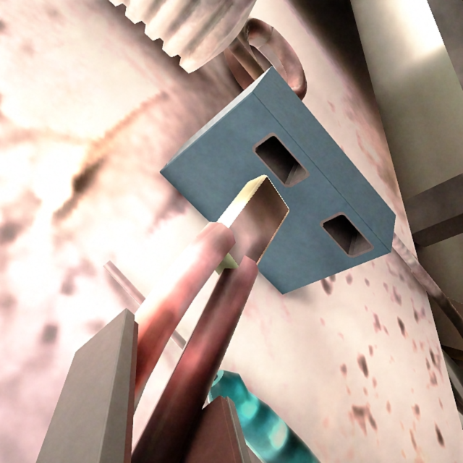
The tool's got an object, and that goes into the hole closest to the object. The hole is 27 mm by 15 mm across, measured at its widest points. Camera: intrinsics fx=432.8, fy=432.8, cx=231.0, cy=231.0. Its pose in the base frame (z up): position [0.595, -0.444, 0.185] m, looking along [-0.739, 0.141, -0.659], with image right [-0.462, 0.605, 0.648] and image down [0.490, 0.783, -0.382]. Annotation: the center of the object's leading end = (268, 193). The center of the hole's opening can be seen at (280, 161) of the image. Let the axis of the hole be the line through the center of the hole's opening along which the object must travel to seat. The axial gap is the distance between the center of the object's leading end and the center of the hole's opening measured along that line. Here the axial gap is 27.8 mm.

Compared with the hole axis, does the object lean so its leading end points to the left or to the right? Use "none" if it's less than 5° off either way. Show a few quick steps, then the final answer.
Leading end at (268, 193)
50 mm back along its center line: (228, 266)
If it were straight, that would be at (232, 265)
The difference has a component of 3.0 px to the left
At about 2.54 px/mm, that's 3.0 / 2.54 = 1.2 mm
Its rear end leans asin(1.2 / 50) = 1° that way, so its leading end points to the right
So: none

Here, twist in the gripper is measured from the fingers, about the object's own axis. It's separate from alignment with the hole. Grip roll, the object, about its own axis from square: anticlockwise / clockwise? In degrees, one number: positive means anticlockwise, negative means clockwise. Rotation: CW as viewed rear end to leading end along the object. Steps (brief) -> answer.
Across its leading end, its midline runs from (256, 176) to (280, 209)
Square in the fingers, that would run from (255, 177) to (281, 209)
So it's rolled about 2° clockwise
So: -2

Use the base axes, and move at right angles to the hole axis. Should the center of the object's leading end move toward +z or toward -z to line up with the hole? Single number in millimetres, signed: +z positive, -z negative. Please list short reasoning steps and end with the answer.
Move to the right ≈ -2.0 mm, along [-0.17, 0.89, 0.43]
Move away from the viewer ≈ 0.0 mm, along [-0.08, 0.42, -0.90]
z: -2.0 × 0.43 + 0.0 × -0.9 = -0.9 mm
So: -0.9

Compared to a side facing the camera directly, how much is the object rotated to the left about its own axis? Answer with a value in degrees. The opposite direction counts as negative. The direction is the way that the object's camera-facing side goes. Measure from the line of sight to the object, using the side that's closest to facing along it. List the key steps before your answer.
Across its leading end, its midline runs from (256, 176) to (280, 209)
Square to the camera, that would run from (249, 183) to (287, 203)
So it's rolled about 31° to the right
So: -31

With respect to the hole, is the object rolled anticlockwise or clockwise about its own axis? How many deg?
7° clockwise

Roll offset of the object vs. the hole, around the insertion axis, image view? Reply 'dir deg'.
cw 7

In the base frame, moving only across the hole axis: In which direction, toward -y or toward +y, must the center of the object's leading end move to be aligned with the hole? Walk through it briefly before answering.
Move to the right ≈ -2.0 mm, along [-0.17, 0.89, 0.43]
Move away from the viewer ≈ 0.0 mm, along [-0.08, 0.42, -0.90]
y: -2.0 × 0.89 + 0.0 × 0.42 = -1.8 mm
So: -y

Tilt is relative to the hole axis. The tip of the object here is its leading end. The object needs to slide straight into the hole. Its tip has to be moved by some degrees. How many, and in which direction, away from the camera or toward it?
2 degrees, away from the camera.

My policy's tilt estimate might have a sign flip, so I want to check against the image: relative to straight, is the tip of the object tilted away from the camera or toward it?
The tip is tilted toward the camera.

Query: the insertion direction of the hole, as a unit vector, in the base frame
[-0.98, -0.18, 0.00]

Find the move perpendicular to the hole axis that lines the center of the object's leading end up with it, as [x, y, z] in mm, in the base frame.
[0.3, -1.8, -0.9]
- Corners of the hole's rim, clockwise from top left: (253, 149), (273, 134), (307, 173), (286, 186)
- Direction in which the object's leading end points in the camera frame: [0.37, -0.64, 0.68]
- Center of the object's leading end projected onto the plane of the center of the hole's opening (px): (283, 163)
